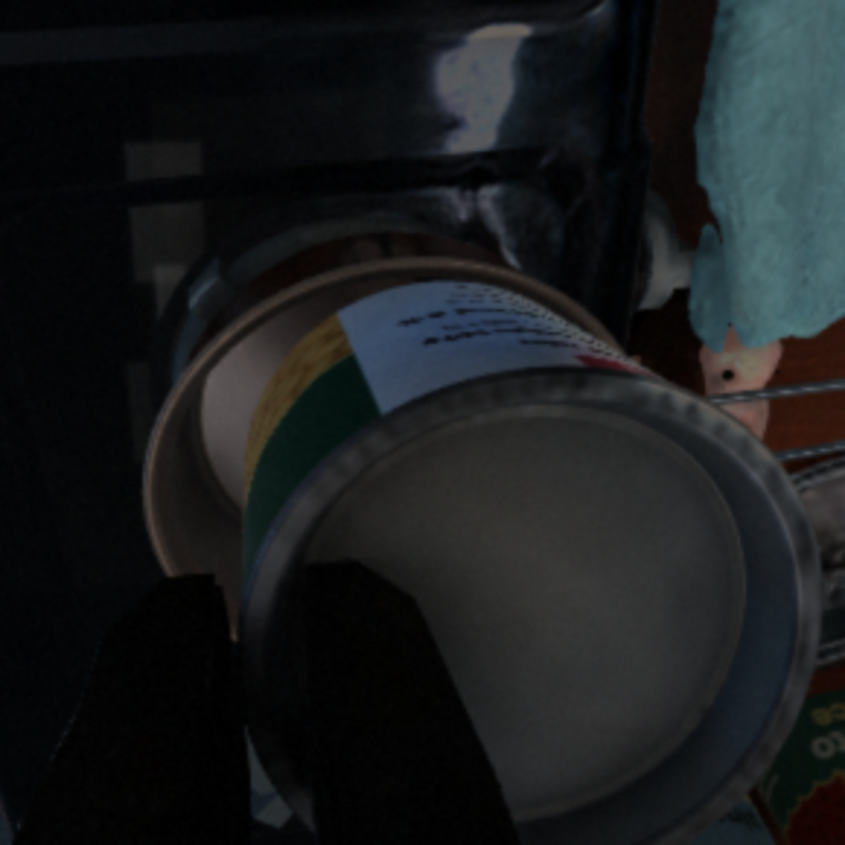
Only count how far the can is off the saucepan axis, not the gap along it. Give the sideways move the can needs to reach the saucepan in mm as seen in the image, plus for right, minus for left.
-7.6 mm
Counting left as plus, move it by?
7.6 mm
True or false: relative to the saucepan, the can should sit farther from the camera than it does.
True
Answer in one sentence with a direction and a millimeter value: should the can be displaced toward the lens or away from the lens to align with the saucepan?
It should be displaced 12.3 mm away from the lens.
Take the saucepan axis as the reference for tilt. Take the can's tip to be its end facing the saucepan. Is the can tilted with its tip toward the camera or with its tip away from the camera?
It's tilted 14° with its tip away from the camera.
